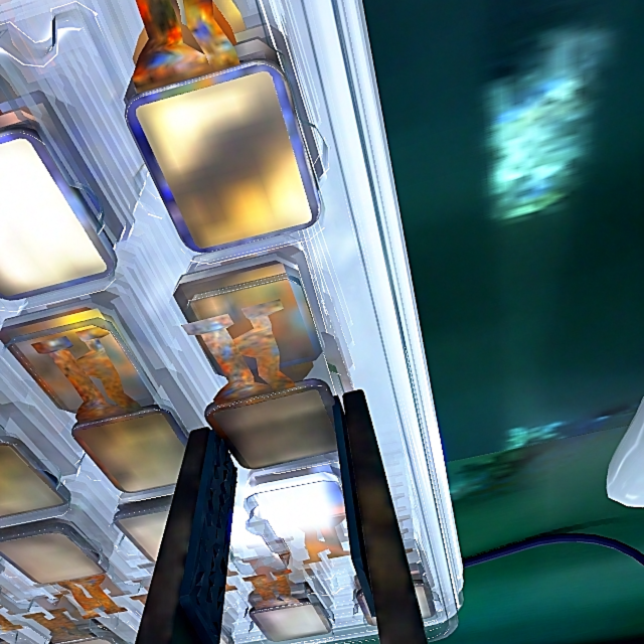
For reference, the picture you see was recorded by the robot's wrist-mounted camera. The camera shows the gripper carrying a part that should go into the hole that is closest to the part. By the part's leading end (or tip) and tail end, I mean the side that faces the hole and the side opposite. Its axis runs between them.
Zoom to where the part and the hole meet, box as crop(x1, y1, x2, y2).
crop(120, 240, 470, 590)
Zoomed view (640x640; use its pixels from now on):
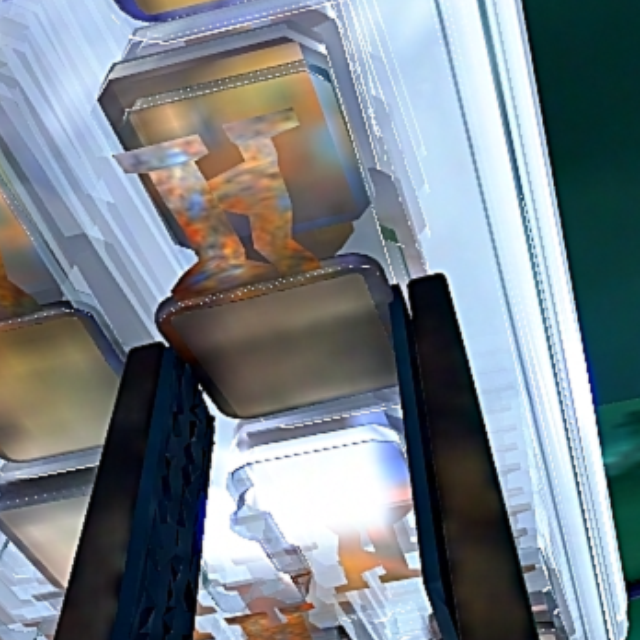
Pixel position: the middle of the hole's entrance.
x=293, y=275
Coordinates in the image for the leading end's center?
x=294, y=336
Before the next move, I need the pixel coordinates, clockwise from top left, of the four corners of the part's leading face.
x=143, y=299, x=375, y=243, x=421, y=368, x=228, y=412
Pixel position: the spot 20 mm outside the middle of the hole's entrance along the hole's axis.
x=293, y=376
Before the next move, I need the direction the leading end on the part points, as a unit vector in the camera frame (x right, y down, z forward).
[-0.13, -0.74, 0.66]
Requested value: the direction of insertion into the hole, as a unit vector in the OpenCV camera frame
[-0.06, -0.63, 0.77]
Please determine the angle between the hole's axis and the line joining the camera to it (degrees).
47
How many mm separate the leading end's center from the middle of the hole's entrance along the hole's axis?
8.5 mm
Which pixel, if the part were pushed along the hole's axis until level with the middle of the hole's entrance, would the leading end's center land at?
x=294, y=296
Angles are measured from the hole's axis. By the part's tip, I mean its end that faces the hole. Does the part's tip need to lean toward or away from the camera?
It needs to lean away from the camera.
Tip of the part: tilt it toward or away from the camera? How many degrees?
Away, 9°
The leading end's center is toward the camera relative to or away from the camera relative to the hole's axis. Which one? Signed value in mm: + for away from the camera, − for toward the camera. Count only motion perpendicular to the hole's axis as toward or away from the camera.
4.9
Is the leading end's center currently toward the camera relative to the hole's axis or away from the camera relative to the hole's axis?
away
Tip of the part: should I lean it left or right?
Right.
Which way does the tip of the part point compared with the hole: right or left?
Left
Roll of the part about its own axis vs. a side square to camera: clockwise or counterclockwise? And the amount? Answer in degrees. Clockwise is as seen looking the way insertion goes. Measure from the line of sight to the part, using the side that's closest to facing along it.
13° counterclockwise
